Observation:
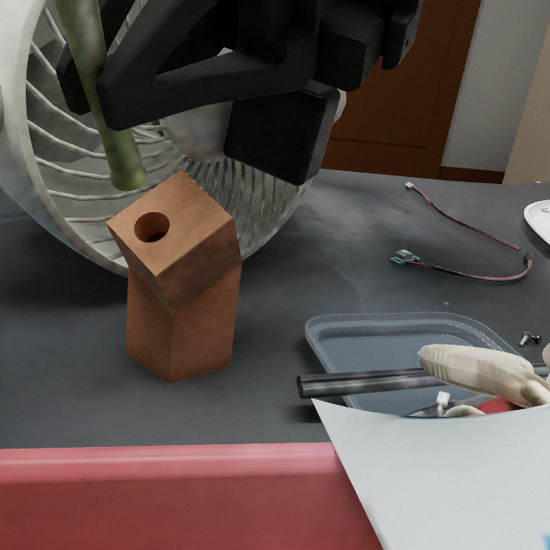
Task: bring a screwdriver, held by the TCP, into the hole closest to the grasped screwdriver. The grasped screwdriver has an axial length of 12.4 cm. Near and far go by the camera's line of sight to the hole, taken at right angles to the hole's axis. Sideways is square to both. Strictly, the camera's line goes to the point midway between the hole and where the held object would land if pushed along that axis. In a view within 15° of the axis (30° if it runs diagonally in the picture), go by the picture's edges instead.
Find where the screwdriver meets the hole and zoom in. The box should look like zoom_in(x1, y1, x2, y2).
zoom_in(80, 110, 220, 250)
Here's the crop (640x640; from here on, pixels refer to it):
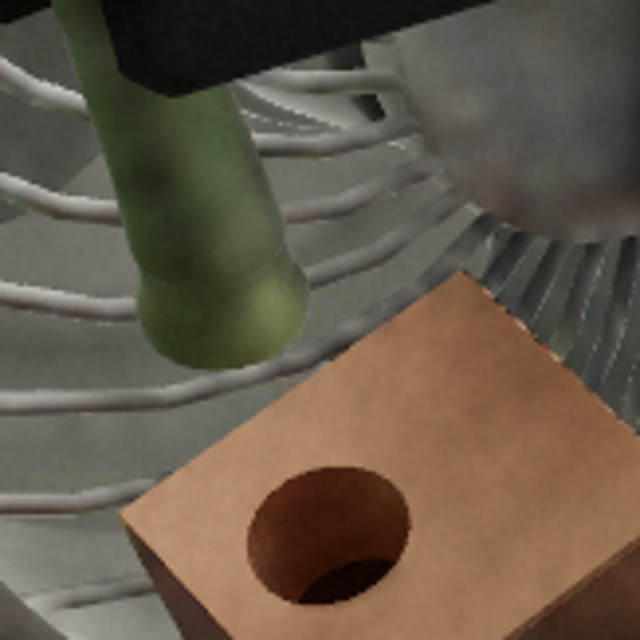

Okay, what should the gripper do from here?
Swing the screwdriver's rear end 5° left and 3° towards the camera, pivoting on its leading end. Move the screwdriver 3.2 mm towards the camera. Then guide it straight in.
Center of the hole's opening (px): [329, 535]
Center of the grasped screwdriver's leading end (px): [233, 323]
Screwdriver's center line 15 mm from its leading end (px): [185, 159]
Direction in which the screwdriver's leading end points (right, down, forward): [0.00, 0.54, 0.84]
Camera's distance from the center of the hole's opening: 20.7 cm
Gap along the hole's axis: 21.7 mm
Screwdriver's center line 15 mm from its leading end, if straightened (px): [170, 175]
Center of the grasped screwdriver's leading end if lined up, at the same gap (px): [254, 357]
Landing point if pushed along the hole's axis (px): [309, 502]
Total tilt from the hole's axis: 6°
